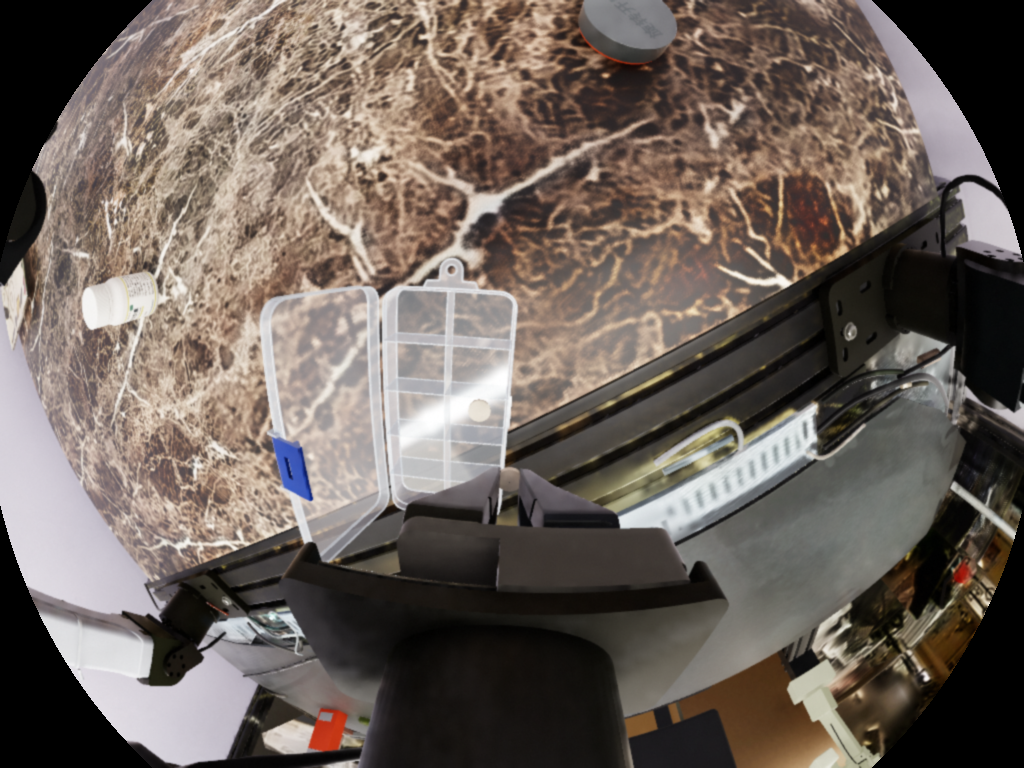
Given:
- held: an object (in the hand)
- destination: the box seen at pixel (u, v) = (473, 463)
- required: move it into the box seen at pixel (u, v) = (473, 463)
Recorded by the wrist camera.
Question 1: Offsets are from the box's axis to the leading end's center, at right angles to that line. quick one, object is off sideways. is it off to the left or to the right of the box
to the right
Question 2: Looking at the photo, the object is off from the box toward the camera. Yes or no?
Yes
